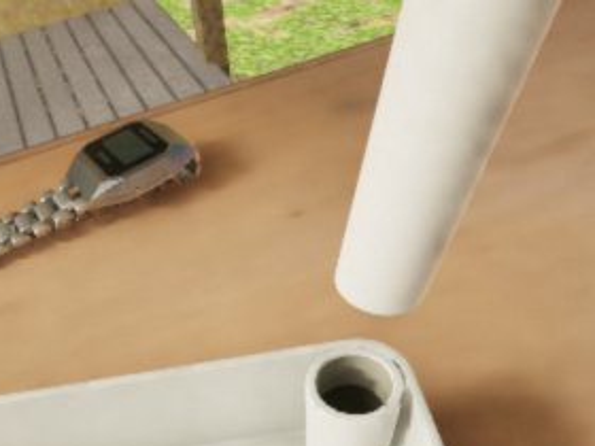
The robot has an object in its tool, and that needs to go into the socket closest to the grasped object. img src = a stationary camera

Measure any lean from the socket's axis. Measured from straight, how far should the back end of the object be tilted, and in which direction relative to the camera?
2°, toward the camera
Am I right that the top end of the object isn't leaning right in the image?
No
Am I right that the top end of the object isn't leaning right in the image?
No
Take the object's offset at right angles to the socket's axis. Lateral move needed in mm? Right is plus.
-1.4 mm
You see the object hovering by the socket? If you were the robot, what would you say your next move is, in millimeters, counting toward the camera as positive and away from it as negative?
+2.7 mm
